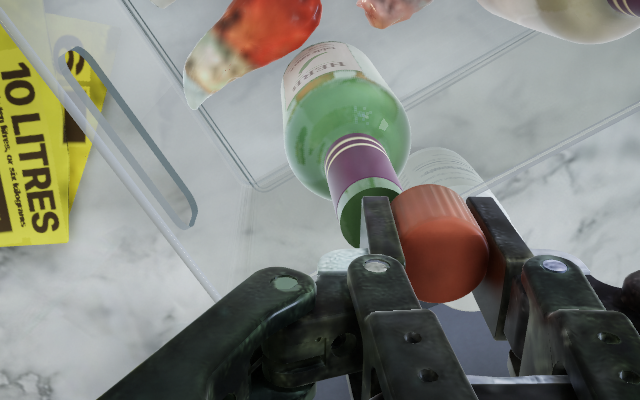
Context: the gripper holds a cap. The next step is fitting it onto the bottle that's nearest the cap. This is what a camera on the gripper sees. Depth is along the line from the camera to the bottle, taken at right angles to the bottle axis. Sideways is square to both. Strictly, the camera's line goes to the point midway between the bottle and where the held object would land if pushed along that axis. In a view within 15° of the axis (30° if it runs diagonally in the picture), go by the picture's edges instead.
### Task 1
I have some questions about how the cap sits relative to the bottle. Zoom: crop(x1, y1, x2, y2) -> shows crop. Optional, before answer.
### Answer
crop(240, 50, 530, 340)
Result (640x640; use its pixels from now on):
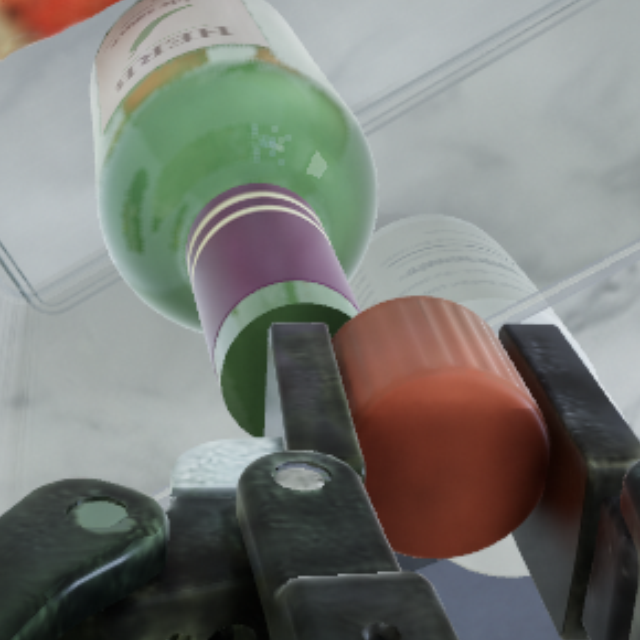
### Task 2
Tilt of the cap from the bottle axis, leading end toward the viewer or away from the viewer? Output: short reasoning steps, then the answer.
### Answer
If it were straight, the cap would be seen about 29° from end-on
It's seen about 27° from end-on
Its tail end leans 29 - 27 = 2° toward the viewer, so its leading end points away from the viewer
Answer: Away
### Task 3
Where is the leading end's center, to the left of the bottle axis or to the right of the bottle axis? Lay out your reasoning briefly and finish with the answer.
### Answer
Leading end at (410, 385), bottle at (300, 377)
Gap along the axis ≈ 8.2 mm
Pushed straight on, it lands at (396, 358)
Its miss has a component of 96.2 px to the right
Scale that way ≈ 7.85 px/mm
Offset = 96.2 / 7.85 = 12.3 mm
Answer: Right
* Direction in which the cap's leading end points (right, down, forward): [-0.01, -0.39, 0.92]
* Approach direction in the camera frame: [-0.06, -0.39, 0.92]
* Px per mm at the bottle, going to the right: 7.8
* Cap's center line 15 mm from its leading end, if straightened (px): (440, 442)
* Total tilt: 3 deg
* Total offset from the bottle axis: 12.6 mm
